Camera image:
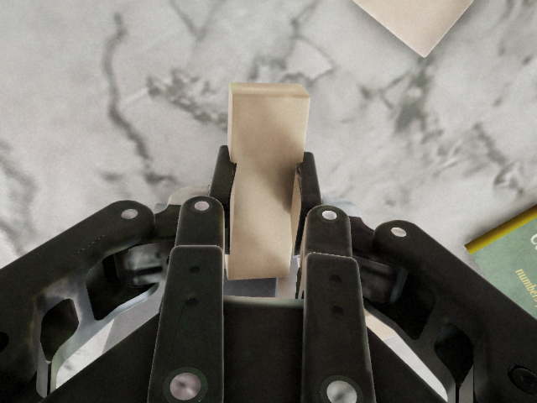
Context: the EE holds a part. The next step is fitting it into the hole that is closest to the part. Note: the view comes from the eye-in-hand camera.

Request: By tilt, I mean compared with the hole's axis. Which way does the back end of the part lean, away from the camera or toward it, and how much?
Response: Away from the camera, 2 degrees.
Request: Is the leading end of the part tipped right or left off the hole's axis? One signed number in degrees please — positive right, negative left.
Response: 0
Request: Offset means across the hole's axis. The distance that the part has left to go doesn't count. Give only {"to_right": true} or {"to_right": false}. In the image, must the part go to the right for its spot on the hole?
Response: {"to_right": false}
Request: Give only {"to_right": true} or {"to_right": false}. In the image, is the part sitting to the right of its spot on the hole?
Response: {"to_right": true}
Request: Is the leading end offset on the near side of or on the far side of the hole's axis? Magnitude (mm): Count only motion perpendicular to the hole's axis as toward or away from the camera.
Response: far side, 8.6 mm
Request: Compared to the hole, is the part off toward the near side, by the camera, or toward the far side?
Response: Toward the far side, 8.6 mm.
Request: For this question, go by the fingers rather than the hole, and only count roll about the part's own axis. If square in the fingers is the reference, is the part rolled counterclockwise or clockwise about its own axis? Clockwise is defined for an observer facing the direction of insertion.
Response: counterclockwise
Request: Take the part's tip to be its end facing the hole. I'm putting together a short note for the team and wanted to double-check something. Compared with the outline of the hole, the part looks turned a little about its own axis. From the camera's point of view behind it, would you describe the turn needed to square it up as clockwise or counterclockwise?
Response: Clockwise
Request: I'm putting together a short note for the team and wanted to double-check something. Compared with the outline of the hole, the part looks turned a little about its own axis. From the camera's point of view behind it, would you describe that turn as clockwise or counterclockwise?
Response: Counterclockwise
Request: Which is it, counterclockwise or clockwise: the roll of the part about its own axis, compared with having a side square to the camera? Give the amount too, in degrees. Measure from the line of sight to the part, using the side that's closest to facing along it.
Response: counterclockwise, 11 deg
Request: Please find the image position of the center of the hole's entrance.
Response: (245,282)
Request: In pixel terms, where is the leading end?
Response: (256,267)
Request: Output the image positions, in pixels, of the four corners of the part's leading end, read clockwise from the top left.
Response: (224,258), (282,255), (288,277), (227,281)
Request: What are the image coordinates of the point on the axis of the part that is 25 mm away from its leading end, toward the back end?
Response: (259,217)
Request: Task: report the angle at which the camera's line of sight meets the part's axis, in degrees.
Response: 51 deg
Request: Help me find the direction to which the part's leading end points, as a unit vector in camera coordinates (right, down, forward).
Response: [-0.07, 0.86, 0.51]
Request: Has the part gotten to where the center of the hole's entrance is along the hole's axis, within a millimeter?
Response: yes
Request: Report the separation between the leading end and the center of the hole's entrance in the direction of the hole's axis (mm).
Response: 0.4 mm
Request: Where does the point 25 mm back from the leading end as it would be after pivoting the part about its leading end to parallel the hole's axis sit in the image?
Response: (259,218)
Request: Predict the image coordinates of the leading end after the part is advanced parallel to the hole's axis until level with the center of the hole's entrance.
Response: (256,268)
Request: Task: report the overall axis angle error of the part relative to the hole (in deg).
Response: 2 deg
